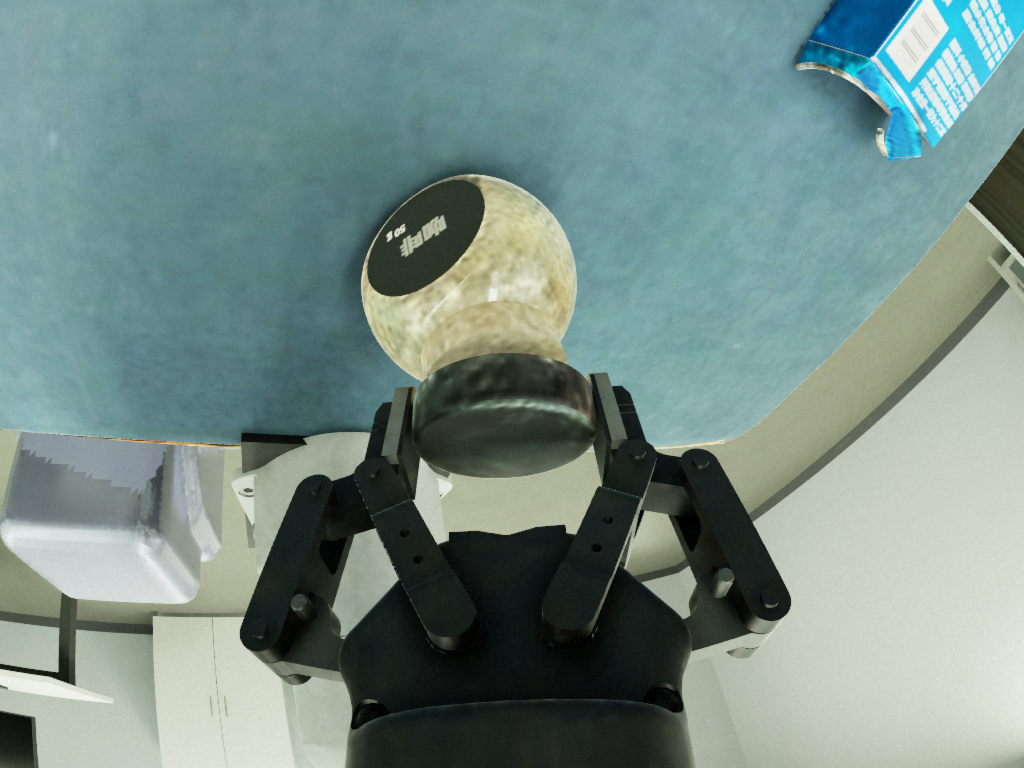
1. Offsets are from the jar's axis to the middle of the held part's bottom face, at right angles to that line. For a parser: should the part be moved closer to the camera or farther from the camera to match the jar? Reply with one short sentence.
It should be moved closer to the camera.

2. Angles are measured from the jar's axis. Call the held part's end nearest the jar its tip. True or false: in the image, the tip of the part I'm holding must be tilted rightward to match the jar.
False

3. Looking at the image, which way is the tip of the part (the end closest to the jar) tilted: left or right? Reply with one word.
right

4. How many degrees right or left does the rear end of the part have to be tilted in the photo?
11.4° right.

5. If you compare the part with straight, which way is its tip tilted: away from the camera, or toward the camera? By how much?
Toward the camera, 3.1 degrees

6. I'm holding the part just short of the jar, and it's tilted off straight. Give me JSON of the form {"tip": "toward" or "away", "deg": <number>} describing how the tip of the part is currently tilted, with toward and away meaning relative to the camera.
{"tip": "toward", "deg": 3.1}

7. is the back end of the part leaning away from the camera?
yes
